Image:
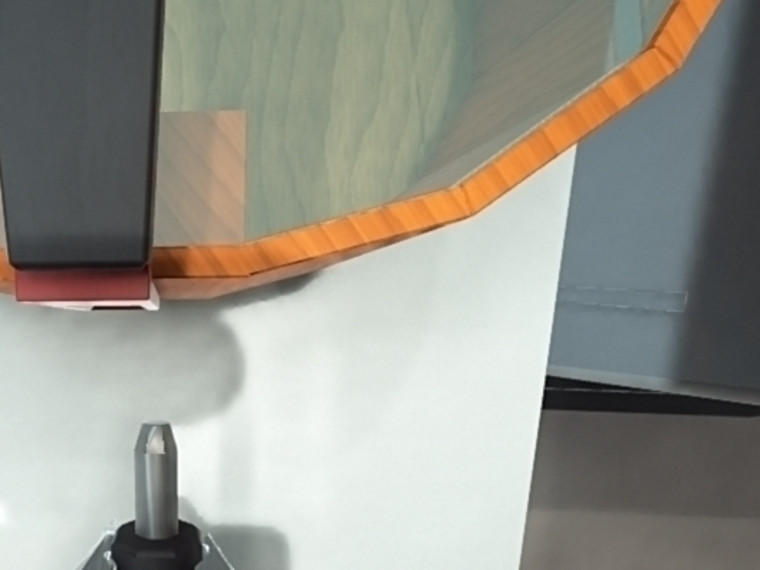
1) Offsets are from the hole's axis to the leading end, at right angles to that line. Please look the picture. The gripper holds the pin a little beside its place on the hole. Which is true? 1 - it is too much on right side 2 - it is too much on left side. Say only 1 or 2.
1
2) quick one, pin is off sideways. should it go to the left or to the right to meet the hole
to the left
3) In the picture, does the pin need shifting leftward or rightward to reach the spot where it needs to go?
It needs shifting leftward.
